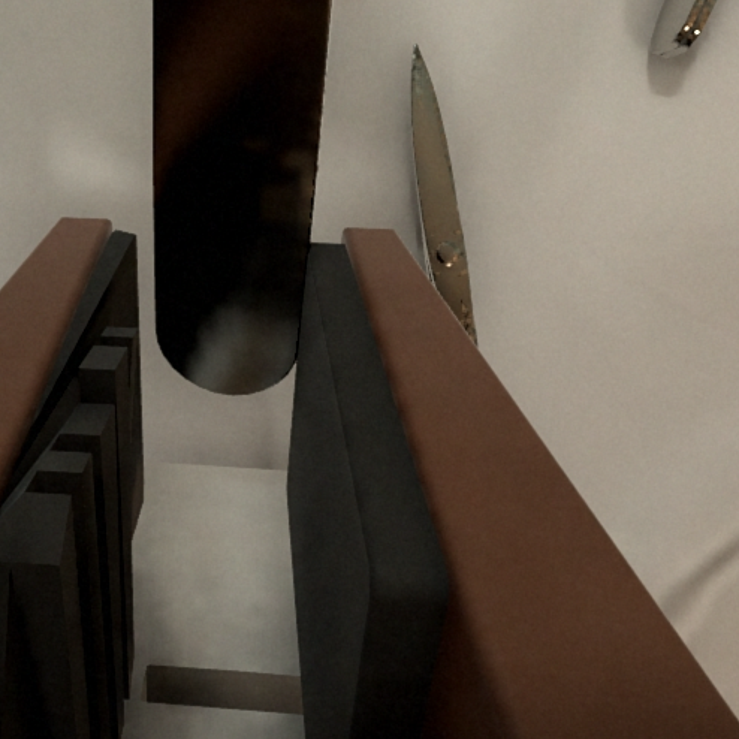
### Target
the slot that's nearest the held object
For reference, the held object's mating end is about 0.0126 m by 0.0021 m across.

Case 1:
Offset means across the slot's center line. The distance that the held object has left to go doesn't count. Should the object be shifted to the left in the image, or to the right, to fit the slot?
It should be shifted to the right.
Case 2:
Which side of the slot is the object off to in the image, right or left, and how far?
Left, 2.0 mm
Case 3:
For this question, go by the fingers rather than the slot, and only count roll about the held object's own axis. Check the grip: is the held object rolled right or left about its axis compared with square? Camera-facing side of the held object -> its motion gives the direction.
left
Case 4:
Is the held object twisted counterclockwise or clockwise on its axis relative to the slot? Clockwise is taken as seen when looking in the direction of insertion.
clockwise
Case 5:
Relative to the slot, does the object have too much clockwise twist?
Yes.
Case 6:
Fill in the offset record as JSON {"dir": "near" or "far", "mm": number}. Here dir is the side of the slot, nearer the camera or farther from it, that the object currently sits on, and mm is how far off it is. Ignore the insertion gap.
{"dir": "far", "mm": 16.8}
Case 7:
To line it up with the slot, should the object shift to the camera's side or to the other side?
the camera's side
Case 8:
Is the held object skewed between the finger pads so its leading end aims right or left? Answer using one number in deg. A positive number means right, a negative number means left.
-0.3
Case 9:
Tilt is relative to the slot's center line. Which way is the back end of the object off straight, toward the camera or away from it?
Toward the camera, by 14.1°.
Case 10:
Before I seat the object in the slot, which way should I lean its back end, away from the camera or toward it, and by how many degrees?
Away from the camera, by 14.1 degrees.
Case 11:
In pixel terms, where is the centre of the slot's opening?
(233, 689)
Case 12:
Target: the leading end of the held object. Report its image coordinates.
(225, 386)
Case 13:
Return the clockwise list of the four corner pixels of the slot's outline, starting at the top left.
(146, 663), (324, 677), (327, 716), (139, 702)
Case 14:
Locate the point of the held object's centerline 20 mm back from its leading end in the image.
(234, 187)
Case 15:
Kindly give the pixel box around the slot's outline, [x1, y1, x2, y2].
[139, 663, 327, 716]
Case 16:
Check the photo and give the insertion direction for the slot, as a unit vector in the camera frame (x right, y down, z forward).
[-0.04, 0.94, 0.33]
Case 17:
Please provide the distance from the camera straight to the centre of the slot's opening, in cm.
6.8 cm
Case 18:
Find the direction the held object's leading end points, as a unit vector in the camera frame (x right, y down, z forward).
[-0.03, 0.84, 0.55]
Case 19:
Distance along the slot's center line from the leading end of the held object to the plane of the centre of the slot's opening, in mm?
17.3 mm
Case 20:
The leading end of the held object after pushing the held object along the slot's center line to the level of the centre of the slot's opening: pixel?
(218, 546)
